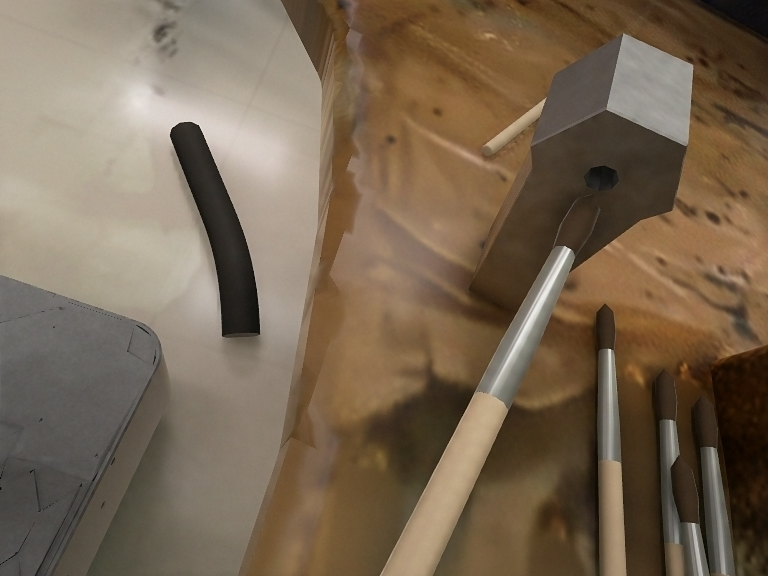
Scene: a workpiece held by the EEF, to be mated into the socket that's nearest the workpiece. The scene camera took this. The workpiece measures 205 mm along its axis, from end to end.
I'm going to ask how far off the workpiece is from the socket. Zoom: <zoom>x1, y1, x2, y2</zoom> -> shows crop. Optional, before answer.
<zoom>540, 130, 670, 260</zoom>
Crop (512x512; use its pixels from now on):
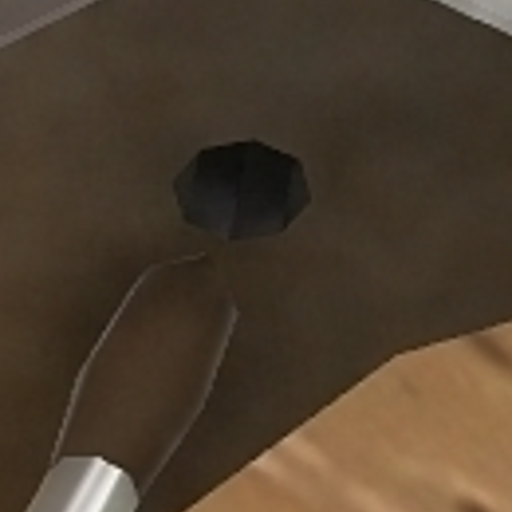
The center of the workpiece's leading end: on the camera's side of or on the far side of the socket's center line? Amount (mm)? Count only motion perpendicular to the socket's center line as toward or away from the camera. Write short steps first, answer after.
Leading end at [207, 253], socket at [240, 191]
Gap along the axis ≈ 2.7 mm
Pushed straight in, it lands at [214, 220]
Its miss has a component of 31.9 px away from the camera
Scale that way ≈ 14.6 px/mm
Offset = 31.9 / 14.6 = 2.2 mm
So: far side, 2.2 mm
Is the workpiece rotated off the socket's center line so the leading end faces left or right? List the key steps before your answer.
Leading end at [207, 253]
10 mm back along its center line: [146, 377]
If it were straight, that would be at [179, 382]
The difference has a component of 32.9 px left
At about 20.66 px/mm, that's 32.9 / 20.66 = 1.6 mm
Its tail end leans asin(1.6 / 10) = 9° that way, so its leading end points right
So: right
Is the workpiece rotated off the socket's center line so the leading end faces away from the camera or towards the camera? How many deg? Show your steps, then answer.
Leading end at [207, 253]
10 mm back along its center line: [146, 377]
If it were straight, that would be at [179, 382]
The difference has a component of 1.5 px away from the camera
At about 13.93 px/mm, that's 1.5 / 13.93 = 0.1 mm
Its tail end leans asin(0.1 / 10) = 1° that way, so its leading end points towards the camera
So: towards, 1°
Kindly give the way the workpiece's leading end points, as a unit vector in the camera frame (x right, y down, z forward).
[0.51, -0.73, 0.45]
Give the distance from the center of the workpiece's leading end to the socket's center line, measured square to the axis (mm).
2.4 mm
